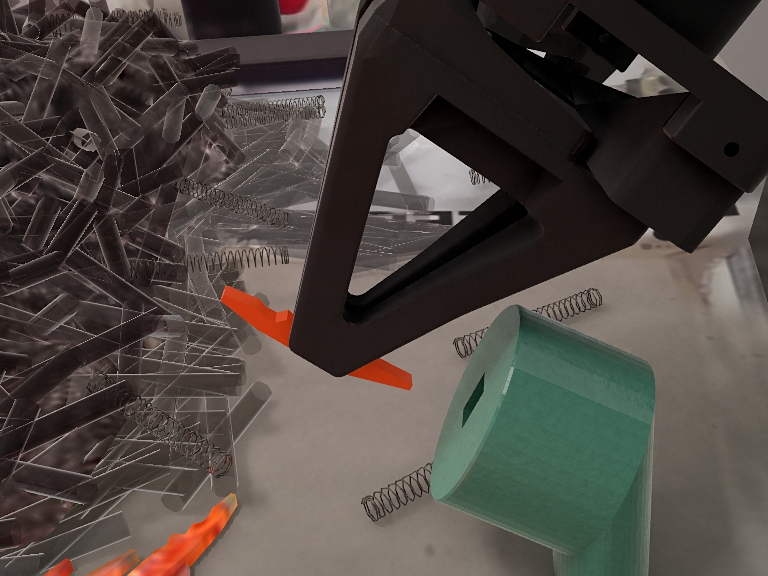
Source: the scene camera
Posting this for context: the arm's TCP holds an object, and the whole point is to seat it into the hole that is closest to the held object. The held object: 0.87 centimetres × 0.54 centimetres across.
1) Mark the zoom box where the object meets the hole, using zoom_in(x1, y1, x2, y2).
zoom_in(340, 330, 500, 490)
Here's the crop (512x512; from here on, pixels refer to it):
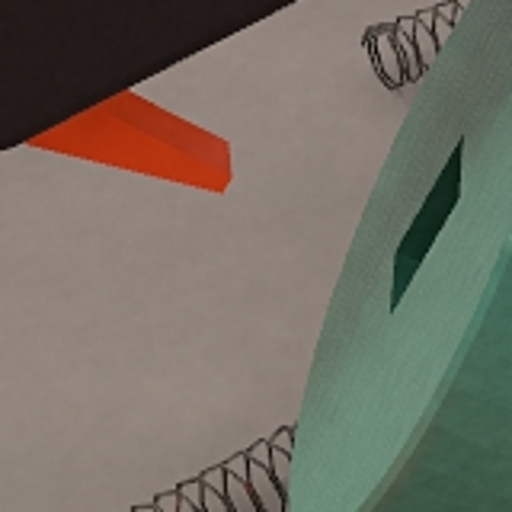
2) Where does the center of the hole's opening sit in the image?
(426, 225)
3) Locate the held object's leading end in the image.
(224, 169)
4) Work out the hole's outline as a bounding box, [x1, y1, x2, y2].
[389, 133, 463, 318]
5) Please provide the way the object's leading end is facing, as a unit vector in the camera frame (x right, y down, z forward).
[0.87, 0.45, 0.22]
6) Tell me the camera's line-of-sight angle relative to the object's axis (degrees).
74
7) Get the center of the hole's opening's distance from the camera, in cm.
23.7 cm
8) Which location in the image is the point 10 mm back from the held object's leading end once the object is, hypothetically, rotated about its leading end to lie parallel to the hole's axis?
(98, 116)
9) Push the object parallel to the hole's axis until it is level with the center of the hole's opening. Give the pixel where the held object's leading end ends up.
(403, 244)
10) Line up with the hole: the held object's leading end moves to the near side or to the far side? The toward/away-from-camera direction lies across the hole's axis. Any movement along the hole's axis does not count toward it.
Near side
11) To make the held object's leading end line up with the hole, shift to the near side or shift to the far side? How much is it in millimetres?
5.0 mm to the near side
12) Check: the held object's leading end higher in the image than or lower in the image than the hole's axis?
Lower
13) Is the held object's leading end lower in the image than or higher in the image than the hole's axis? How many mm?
1.9 mm lower
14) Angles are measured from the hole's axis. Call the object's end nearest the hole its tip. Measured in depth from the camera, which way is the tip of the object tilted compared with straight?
Away from the camera
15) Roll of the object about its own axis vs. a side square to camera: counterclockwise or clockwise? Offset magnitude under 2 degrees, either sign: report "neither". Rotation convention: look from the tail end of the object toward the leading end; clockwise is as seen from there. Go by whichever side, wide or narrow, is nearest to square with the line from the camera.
Clockwise
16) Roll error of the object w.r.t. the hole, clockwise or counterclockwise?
Counterclockwise
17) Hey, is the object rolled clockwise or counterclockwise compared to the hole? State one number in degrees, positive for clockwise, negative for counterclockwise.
-8
